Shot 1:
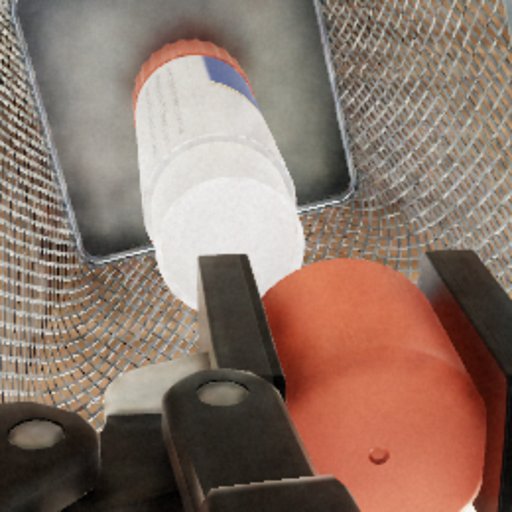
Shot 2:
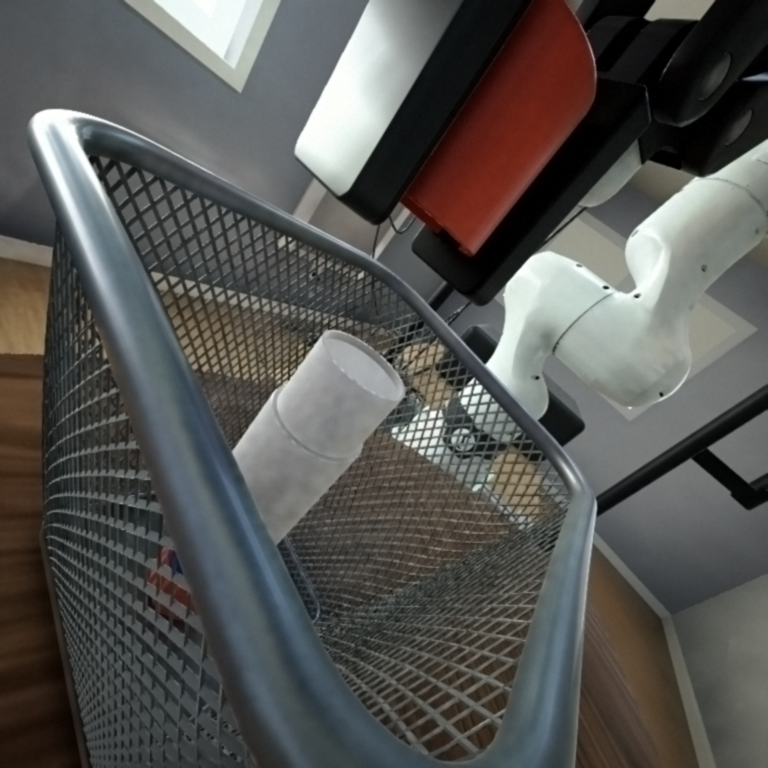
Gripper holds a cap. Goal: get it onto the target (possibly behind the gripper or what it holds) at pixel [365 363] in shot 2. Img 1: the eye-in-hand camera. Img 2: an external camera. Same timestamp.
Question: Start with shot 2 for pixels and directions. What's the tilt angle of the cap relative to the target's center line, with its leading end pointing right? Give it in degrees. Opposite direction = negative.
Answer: 1
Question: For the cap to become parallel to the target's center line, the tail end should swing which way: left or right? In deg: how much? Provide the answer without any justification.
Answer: right, 1 deg
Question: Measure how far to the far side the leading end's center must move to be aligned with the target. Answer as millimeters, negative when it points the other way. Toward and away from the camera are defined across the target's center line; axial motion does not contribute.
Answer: 5.2
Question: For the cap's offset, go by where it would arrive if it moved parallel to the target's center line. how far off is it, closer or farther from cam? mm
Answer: closer, 5.2 mm
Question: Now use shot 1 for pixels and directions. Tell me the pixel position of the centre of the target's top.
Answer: [230, 247]
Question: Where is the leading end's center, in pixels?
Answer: [339, 350]
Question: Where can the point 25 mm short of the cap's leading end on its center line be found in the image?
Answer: [377, 451]
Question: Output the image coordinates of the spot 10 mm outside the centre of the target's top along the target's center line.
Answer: [236, 271]
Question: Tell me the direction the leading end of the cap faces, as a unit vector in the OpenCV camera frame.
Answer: [-0.04, -0.31, 0.95]
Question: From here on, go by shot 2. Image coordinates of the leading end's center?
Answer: [412, 208]
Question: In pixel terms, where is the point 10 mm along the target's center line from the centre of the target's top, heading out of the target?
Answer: [393, 329]
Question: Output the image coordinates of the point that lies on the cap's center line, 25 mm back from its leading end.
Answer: [519, 54]
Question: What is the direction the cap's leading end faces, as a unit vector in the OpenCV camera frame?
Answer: [-0.60, 0.72, 0.35]
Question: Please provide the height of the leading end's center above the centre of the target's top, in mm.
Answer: 30.3 mm
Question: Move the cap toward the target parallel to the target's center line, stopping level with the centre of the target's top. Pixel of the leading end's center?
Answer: [319, 339]
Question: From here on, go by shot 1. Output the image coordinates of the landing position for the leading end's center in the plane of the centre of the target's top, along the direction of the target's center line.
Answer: [304, 266]
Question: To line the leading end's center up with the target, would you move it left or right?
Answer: left
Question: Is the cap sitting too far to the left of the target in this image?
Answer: No
